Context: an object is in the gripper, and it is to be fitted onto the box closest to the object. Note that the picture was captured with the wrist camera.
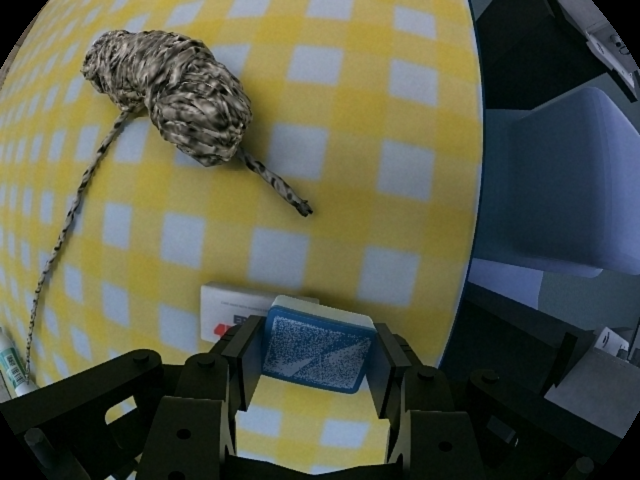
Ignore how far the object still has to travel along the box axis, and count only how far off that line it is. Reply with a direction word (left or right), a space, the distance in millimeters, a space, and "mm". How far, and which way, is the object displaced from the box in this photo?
right 28.7 mm
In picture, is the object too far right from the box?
Yes
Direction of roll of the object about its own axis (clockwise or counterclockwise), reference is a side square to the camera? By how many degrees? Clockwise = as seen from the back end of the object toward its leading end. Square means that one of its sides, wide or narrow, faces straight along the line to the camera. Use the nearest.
13 degrees clockwise
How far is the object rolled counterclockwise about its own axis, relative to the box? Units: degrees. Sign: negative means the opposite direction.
-7
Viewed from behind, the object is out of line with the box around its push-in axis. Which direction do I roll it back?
Counterclockwise
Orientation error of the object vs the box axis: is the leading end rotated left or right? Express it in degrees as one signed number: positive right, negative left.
0
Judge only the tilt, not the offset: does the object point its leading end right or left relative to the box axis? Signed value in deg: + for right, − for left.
0
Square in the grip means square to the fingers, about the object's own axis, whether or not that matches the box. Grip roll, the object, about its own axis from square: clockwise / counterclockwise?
clockwise
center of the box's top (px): (254, 325)
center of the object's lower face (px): (316, 335)
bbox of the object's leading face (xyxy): [264, 292, 371, 370]
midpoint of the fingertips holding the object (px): (316, 346)
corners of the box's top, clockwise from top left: (199, 284), (319, 305), (311, 362), (199, 340)
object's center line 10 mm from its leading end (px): (316, 345)
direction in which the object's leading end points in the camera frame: [0.00, -0.07, 1.00]
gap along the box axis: 6.1 mm
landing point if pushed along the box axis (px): (316, 329)
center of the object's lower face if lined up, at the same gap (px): (251, 330)
